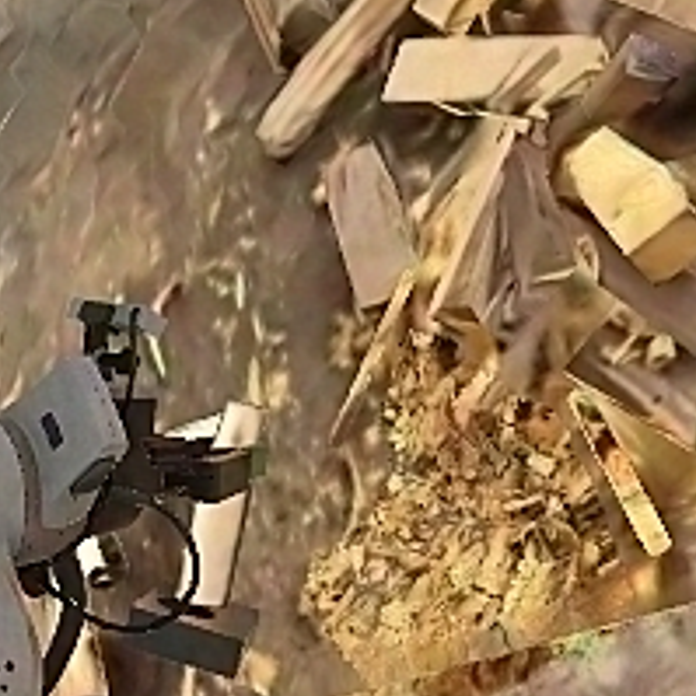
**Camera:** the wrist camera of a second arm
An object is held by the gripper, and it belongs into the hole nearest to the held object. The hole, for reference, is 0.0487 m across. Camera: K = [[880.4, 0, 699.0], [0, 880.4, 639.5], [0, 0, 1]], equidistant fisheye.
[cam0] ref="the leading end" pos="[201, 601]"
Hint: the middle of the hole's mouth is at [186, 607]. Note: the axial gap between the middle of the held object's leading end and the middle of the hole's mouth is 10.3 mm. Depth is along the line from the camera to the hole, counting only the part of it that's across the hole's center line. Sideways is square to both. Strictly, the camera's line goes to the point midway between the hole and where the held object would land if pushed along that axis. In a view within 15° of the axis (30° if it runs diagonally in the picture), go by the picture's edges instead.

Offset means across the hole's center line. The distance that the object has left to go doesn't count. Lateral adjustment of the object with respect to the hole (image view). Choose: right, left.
Left
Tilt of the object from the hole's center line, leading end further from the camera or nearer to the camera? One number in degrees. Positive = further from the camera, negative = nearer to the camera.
-4.5
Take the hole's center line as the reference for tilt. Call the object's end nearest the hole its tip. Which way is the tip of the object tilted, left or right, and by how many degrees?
Right, 4.2 degrees
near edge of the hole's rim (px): [184, 615]
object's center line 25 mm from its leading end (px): [207, 568]
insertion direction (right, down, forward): [-0.34, 0.94, 0.08]
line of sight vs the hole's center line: 77.4 deg
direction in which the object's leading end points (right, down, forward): [-0.24, 0.97, 0.05]
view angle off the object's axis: 82.5 deg
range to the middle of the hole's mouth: 70.8 cm
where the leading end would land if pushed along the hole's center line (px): [198, 614]
